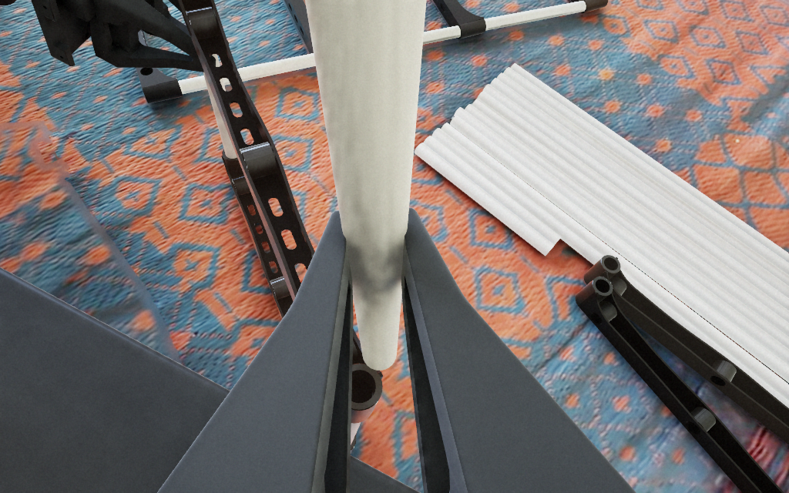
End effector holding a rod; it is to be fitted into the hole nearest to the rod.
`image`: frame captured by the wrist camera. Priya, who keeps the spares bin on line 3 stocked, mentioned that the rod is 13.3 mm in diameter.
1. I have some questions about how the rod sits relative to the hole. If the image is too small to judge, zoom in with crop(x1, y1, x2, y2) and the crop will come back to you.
crop(300, 300, 440, 440)
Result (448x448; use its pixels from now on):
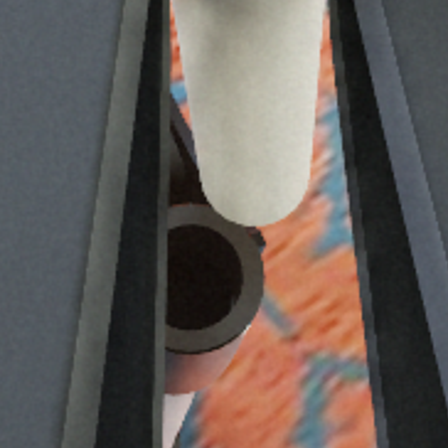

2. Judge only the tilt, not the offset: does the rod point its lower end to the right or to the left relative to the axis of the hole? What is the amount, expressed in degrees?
6° right

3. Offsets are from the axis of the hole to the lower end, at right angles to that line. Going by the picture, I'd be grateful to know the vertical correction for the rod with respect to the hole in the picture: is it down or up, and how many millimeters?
Down, 8 mm

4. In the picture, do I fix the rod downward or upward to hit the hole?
Fix it downward in the picture.

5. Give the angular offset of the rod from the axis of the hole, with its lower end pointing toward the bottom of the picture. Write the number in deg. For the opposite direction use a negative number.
-2

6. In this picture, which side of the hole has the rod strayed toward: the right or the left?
It has strayed toward the right.

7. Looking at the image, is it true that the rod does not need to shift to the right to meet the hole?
Yes

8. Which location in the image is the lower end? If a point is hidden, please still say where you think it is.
[255, 171]

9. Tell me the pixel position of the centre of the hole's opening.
[191, 277]

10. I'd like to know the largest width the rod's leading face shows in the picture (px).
110

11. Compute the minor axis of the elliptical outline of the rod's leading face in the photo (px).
107

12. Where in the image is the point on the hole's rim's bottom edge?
[189, 331]

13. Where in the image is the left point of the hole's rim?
[138, 275]

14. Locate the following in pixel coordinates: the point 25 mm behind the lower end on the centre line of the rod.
[252, 112]

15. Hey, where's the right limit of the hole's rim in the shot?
[243, 278]

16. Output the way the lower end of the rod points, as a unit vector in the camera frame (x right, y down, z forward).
[-0.02, 0.45, 0.89]

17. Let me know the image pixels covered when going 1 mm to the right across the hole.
7.7

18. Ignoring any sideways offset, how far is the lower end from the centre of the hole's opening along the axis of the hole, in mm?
Unclear from nearly end-on: probably 15 to 37 mm. A look from the side would settle it.

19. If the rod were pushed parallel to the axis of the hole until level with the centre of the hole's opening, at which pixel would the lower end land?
[240, 213]

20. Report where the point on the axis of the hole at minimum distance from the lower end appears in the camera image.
[201, 239]

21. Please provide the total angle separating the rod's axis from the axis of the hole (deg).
6
